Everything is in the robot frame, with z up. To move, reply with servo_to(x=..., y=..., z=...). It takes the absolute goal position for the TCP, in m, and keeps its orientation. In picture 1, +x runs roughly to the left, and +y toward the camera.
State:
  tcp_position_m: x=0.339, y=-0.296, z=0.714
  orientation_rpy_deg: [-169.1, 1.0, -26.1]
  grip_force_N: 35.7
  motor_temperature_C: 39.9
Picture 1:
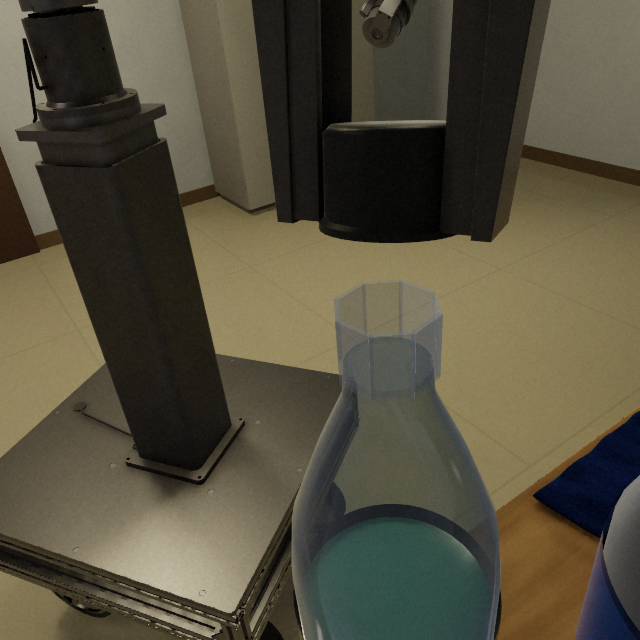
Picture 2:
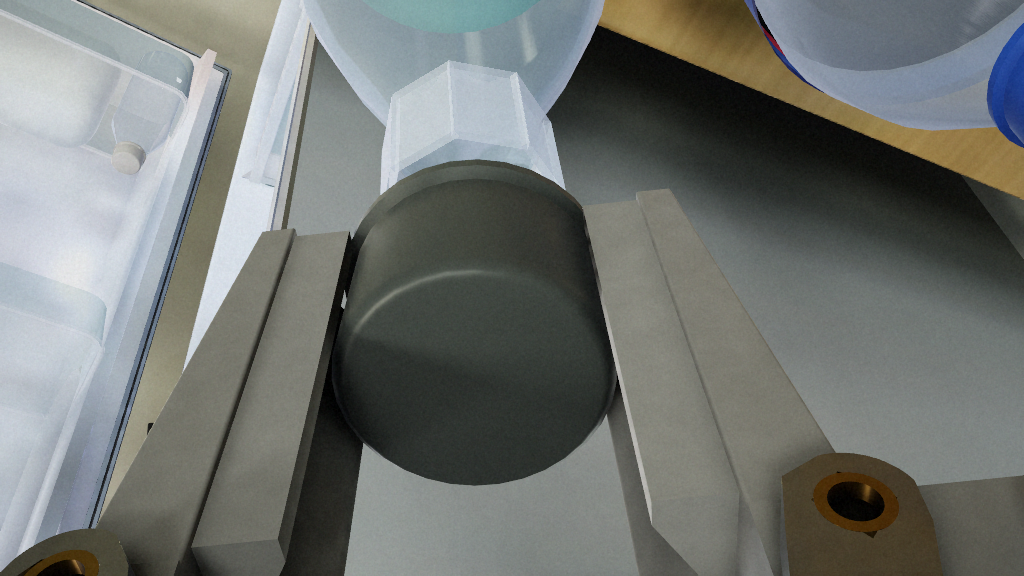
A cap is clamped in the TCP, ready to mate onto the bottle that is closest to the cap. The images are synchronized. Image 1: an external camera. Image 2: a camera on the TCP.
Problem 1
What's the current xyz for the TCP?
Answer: x=0.339, y=-0.296, z=0.714

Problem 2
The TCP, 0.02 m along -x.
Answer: servo_to(x=0.319, y=-0.296, z=0.714)
